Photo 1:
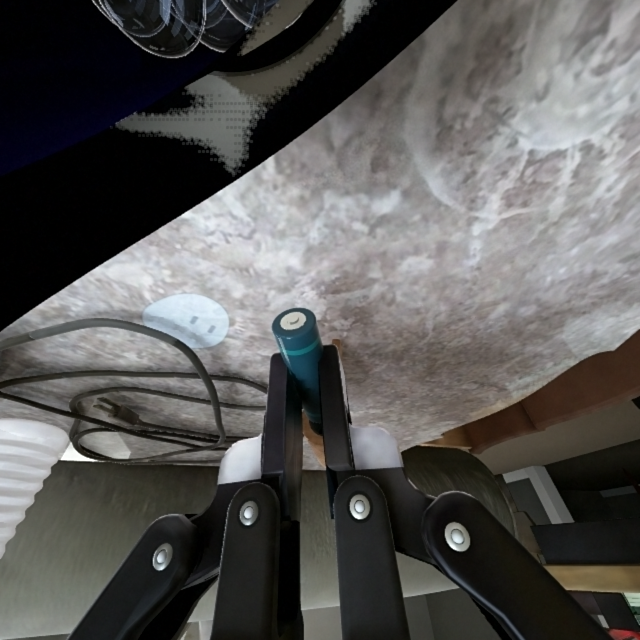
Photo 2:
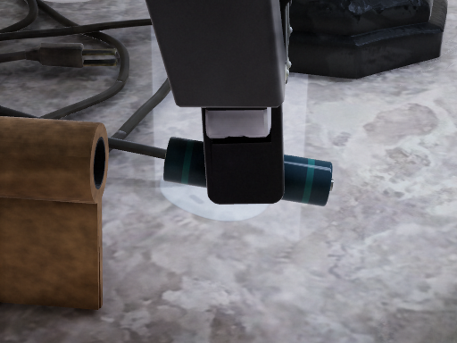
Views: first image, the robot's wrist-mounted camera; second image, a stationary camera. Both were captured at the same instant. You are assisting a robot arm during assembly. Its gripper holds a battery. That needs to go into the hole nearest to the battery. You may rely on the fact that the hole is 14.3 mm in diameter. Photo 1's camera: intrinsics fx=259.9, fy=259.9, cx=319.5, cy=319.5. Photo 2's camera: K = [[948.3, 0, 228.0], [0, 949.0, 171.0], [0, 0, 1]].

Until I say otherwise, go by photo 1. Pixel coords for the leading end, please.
(320, 408)
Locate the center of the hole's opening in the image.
(325, 419)
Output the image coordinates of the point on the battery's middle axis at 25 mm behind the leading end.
(309, 371)
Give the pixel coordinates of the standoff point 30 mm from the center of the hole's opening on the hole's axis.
(316, 390)
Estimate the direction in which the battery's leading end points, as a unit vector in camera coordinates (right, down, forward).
[0.17, 0.74, 0.65]
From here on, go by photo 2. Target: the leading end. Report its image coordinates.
(165, 158)
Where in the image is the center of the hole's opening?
(99, 163)
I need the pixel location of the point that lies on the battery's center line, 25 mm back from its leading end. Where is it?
(248, 171)
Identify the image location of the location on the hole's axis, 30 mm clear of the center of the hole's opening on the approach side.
(197, 169)
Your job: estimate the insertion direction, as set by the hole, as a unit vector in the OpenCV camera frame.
[-0.99, -0.06, 0.09]
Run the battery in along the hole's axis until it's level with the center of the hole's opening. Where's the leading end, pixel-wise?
(98, 154)
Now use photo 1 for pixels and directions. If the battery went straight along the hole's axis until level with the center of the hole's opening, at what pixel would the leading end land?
(326, 426)
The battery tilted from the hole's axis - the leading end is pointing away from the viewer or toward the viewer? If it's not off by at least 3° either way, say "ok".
Toward
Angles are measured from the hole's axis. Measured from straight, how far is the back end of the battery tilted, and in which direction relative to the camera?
7°, away from the camera
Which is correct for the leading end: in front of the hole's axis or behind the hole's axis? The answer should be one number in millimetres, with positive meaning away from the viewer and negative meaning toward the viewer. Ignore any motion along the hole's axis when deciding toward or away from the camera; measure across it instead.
-3
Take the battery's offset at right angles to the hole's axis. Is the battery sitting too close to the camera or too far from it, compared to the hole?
Too close
